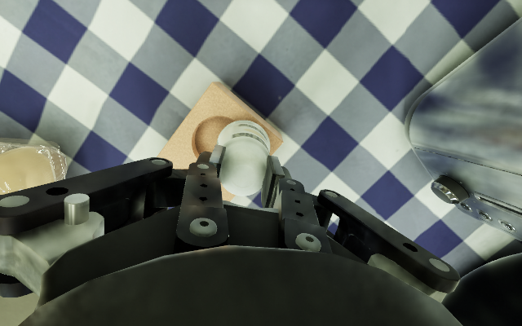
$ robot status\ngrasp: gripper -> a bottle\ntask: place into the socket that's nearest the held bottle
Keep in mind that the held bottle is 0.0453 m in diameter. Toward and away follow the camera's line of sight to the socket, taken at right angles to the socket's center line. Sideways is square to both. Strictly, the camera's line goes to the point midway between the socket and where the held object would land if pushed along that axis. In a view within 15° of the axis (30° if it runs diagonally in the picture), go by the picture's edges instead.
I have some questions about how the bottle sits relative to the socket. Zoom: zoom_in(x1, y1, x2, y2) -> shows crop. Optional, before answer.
zoom_in(160, 70, 330, 240)
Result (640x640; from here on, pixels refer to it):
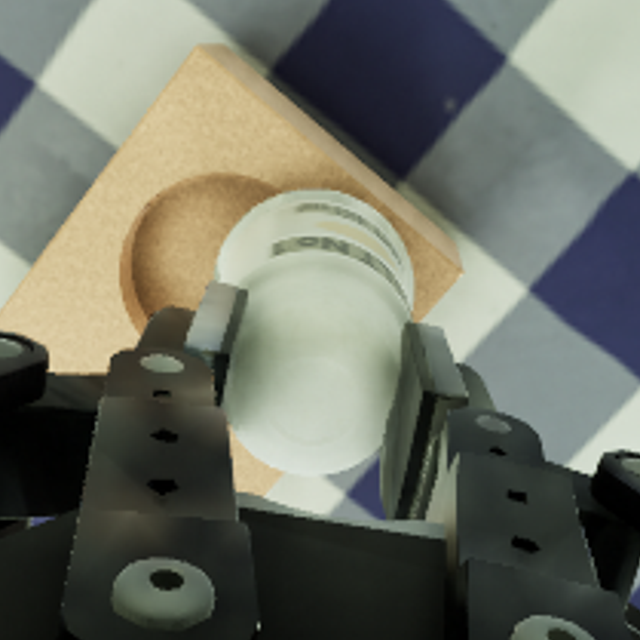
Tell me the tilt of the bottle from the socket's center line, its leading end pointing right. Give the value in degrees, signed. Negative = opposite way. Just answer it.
-4
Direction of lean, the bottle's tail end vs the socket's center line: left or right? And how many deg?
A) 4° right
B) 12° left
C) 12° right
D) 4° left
A
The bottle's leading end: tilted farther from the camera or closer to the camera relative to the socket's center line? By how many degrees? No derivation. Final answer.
Farther, 2°
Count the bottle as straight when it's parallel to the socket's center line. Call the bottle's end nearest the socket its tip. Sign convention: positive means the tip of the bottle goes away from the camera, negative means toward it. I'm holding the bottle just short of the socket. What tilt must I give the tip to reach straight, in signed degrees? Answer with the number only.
-2
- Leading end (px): [314, 288]
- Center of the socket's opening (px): [227, 282]
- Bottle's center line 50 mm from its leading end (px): [313, 357]
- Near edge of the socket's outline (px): [274, 186]
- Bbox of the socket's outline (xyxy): [119, 172, 334, 384]
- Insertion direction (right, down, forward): [0.01, -0.31, 0.95]
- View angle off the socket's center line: 17°
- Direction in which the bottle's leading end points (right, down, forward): [-0.06, -0.31, 0.95]
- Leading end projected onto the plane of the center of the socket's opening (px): [315, 285]
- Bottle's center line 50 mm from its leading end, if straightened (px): [291, 359]
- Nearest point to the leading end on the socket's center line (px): [225, 285]
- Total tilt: 4°
